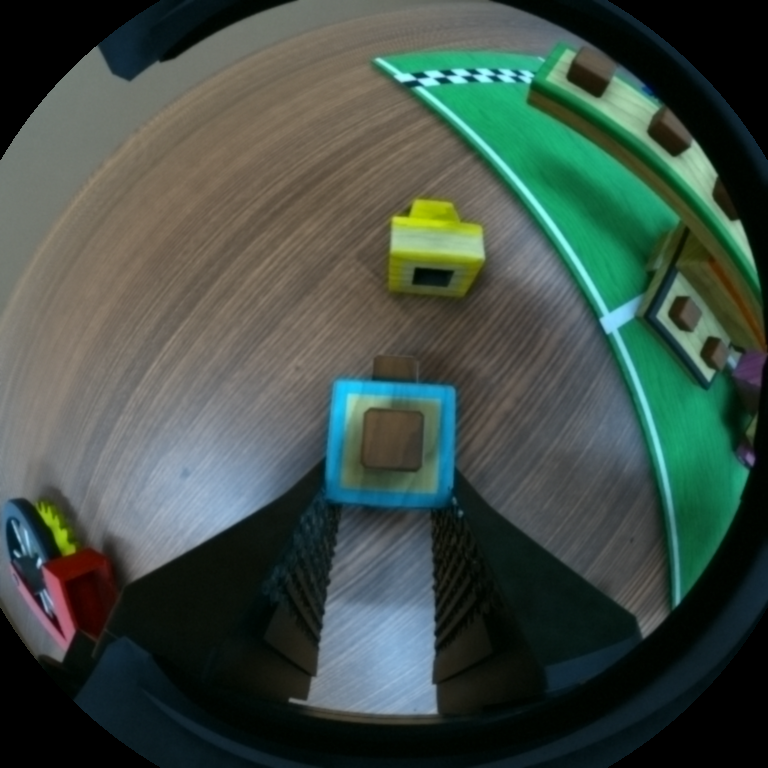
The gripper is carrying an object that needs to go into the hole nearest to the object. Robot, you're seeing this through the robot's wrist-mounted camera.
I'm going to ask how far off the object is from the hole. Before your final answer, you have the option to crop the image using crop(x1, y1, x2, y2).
crop(190, 160, 620, 590)
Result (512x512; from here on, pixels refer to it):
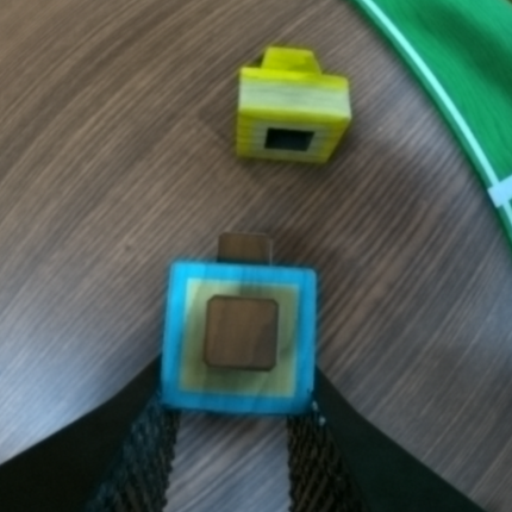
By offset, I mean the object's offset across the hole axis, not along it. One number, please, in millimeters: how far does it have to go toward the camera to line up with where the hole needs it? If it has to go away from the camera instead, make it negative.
-7.2 mm
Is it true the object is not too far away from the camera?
Yes
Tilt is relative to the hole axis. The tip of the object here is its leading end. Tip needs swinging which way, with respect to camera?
Toward the camera.
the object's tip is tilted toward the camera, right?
no
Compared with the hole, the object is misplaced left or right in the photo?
Left
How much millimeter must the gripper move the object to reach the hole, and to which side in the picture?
11.6 mm to the right
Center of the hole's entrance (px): [288, 140]
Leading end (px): [244, 239]
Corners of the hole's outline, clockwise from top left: [267, 127], [315, 131], [306, 152], [263, 148]
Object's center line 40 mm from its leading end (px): [235, 395]
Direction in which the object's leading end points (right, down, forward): [0.06, -0.96, 0.28]
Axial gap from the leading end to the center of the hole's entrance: 33.4 mm
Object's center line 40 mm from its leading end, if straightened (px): [236, 392]
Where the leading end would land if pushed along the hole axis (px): [249, 127]
